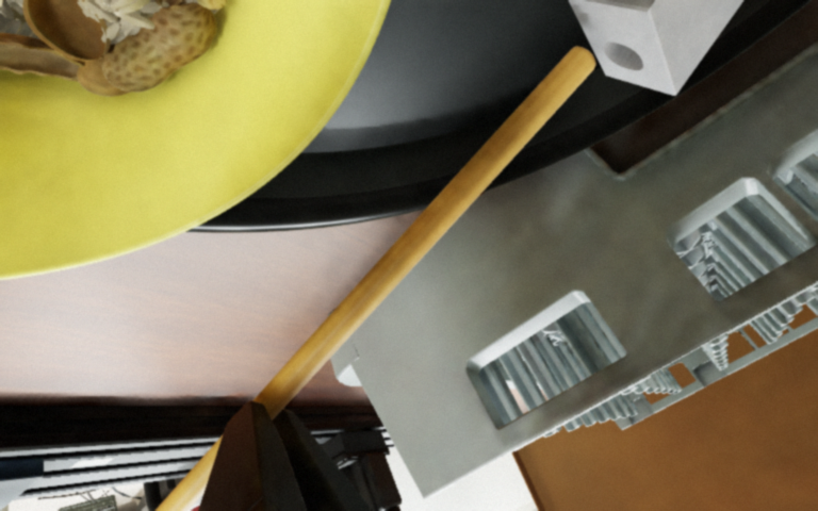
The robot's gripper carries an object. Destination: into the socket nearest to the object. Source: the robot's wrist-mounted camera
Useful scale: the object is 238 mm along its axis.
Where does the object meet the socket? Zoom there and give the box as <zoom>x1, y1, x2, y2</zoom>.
<zoom>490, 0, 720, 230</zoom>
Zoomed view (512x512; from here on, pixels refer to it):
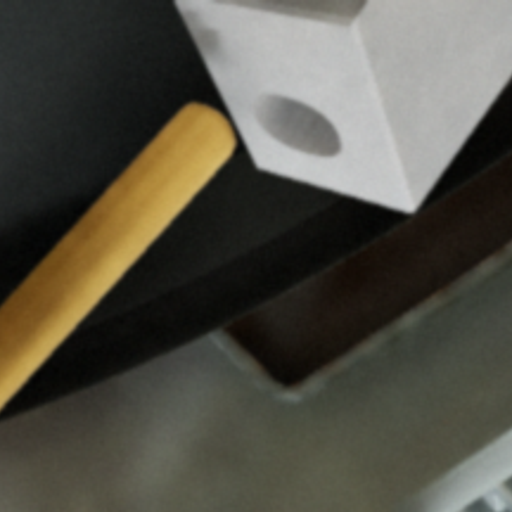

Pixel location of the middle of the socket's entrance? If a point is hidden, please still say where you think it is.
(295, 125)

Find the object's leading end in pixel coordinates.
(215, 122)

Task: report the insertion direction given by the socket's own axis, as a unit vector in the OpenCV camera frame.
[0.55, -0.83, -0.13]

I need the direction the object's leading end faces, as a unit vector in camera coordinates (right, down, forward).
[0.67, -0.73, -0.12]

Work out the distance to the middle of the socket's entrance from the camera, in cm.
13.7 cm

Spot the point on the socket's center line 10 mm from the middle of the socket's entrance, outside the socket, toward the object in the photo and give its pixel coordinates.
(240, 205)

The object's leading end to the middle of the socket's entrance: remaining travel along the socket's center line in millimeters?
5 mm

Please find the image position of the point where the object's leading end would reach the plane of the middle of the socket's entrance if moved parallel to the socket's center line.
(245, 77)

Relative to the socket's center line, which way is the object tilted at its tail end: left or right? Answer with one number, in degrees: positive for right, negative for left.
-9

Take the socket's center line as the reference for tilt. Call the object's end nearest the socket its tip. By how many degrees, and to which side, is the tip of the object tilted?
9° to the right

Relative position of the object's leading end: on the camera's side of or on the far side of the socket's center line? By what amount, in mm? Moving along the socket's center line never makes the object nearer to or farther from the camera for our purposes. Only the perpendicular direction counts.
Camera's side, 4 mm
